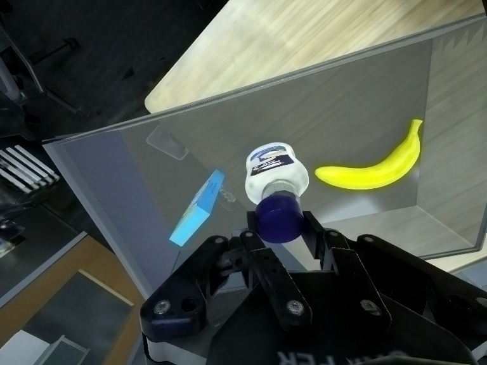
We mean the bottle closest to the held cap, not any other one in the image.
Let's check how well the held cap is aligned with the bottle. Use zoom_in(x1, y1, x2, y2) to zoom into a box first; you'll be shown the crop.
zoom_in(220, 160, 320, 260)
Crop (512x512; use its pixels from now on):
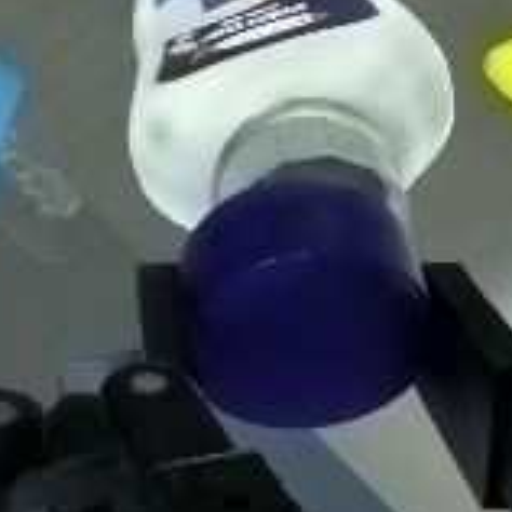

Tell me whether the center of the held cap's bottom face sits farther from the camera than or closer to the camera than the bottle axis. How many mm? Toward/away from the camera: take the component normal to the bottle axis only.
Closer, 8 mm

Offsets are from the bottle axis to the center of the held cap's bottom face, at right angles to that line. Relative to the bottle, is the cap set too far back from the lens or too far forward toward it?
Too far forward toward the lens, 8 mm.

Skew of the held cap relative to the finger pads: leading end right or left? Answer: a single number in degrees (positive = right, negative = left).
0

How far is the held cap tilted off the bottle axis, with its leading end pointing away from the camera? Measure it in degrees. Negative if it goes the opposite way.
-11

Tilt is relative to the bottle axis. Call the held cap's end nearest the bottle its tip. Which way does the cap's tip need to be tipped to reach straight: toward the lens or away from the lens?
Away from the lens, by 11°.

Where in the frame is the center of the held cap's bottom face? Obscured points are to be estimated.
(291, 270)

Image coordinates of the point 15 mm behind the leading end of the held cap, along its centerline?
(306, 338)

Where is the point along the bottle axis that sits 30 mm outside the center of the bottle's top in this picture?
(342, 328)

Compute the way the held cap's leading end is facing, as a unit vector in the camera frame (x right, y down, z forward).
[-0.01, -0.58, 0.81]

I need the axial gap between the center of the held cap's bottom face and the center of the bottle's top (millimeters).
22 mm

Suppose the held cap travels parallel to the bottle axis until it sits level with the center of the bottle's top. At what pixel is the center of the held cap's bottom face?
(277, 206)

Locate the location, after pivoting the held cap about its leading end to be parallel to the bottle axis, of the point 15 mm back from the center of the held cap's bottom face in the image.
(303, 324)
